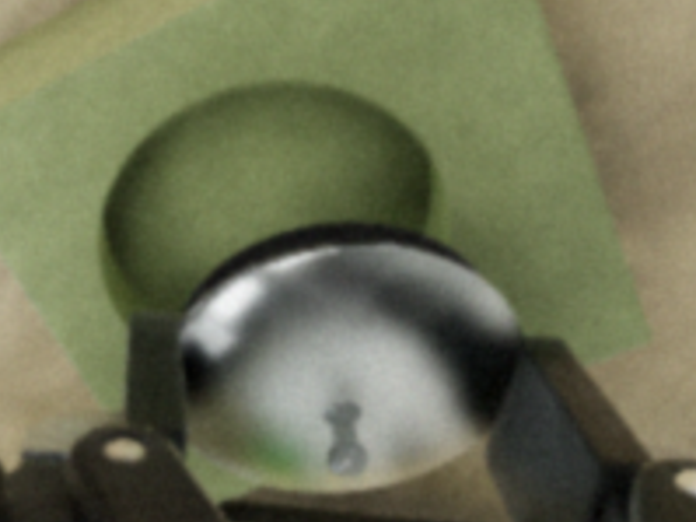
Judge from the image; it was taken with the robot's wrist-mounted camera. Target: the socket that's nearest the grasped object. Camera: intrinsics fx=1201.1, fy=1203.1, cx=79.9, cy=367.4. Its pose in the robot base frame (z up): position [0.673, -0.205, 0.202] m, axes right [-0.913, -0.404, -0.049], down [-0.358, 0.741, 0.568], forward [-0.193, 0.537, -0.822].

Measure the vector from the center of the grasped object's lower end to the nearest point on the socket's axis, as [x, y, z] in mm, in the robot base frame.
[8.7, -0.8, 0.0]

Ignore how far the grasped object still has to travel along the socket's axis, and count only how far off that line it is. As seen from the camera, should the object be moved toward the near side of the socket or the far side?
near

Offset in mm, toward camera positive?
-6.2 mm

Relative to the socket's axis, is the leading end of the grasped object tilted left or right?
right

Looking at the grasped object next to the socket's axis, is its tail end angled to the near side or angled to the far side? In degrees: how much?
far side, 11°

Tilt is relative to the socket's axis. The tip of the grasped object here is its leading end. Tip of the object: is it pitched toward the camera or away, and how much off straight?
Toward, 11°

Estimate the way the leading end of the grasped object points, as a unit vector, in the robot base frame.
[0.08, -0.19, -0.98]

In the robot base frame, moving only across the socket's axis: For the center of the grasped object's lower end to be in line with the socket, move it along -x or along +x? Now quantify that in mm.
+x, 8.7 mm

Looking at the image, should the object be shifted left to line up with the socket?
Yes

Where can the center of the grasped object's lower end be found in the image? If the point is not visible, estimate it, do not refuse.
[333, 342]

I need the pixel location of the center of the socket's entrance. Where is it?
[271, 247]

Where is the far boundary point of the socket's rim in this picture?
[300, 385]

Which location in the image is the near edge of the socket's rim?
[238, 86]

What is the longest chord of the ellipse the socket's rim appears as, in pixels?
353 px

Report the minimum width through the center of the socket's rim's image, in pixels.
304 px

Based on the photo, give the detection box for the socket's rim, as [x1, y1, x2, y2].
[98, 81, 449, 388]

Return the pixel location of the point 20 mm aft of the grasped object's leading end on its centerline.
[346, 448]

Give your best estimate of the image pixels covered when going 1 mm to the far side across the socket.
5.5

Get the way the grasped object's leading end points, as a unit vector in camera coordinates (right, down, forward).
[0.05, -0.73, 0.69]

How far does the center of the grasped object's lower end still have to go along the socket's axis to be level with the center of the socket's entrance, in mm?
20.4 mm

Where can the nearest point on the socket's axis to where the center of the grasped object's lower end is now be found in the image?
[283, 316]

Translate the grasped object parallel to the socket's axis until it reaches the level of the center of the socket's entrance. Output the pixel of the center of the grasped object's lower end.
[317, 272]
